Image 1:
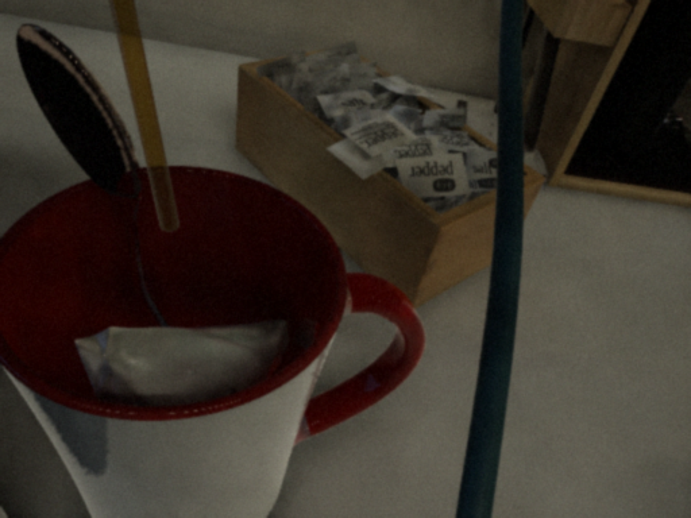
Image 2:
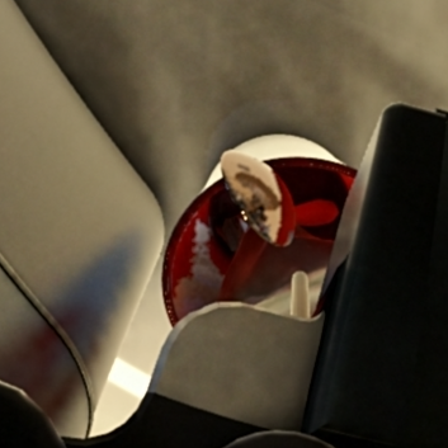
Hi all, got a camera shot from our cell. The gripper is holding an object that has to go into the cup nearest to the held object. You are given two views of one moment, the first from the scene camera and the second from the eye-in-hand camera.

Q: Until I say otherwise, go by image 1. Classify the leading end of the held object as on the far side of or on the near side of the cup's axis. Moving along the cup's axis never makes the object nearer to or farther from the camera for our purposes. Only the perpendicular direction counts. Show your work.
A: Image 1: leading end at (170, 227), cup at (178, 263)
Image 2: leading end at (300, 277), cup at (297, 287)
Let g be the gap along the axis, d the offset away from image 1's camera, and s the offset to the right in image 1
s ≈ -1.4 mm
In image 1 it looks 9.3 mm out along the axis: 0.71 g + 0.7 d = 9.3
In image 2 it looks -3.1 mm out along the axis: 0.37 g - 0.83 d + 0.4 s = -3.1
Solving: g = 7.0 mm, d = 6.2 mm
Answer: Far side

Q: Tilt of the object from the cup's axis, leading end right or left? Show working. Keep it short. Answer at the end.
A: Leading end at (170, 227)
30 mm back along its center line: (147, 119)
If it were straight, that would be at (163, 126)
The difference has a component of 16.2 px left
At about 4.71 px/mm, that's 16.2 / 4.71 = 3.4 mm
Its rear end leans asin(3.4 / 30) = 7° that way, so its leading end points right
Answer: Right

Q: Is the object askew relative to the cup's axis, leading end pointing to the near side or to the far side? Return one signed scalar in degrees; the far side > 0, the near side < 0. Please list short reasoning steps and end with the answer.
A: Leading end at (170, 227)
30 mm back along its center line: (147, 119)
If it were straight, that would be at (163, 126)
The difference has a component of 8.7 px to the far side
At about 2.36 px/mm, that's 8.7 / 2.36 = 3.7 mm
Its rear end leans asin(3.7 / 30) = 7° that way, so its leading end points to the near side
Answer: -7

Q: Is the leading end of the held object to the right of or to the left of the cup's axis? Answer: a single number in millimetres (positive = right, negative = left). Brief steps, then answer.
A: Leading end at (170, 227), cup at (178, 263)
Gap along the axis ≈ 7.0 mm
Pushed straight in, it lands at (171, 247)
Its miss has a component of 5.6 px left
Scale that way ≈ 3.95 px/mm
Offset = 5.6 / 3.95 = 1.4 mm
Answer: -1.4

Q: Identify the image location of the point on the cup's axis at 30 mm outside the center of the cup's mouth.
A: (172, 168)

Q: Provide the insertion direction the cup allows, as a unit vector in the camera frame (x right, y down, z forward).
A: [-0.16, 0.72, 0.68]

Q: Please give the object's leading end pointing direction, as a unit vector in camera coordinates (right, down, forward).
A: [-0.02, 0.78, 0.62]

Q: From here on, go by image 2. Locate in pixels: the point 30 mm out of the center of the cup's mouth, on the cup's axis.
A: (305, 324)

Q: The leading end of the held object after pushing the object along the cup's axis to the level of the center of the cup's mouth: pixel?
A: (298, 270)
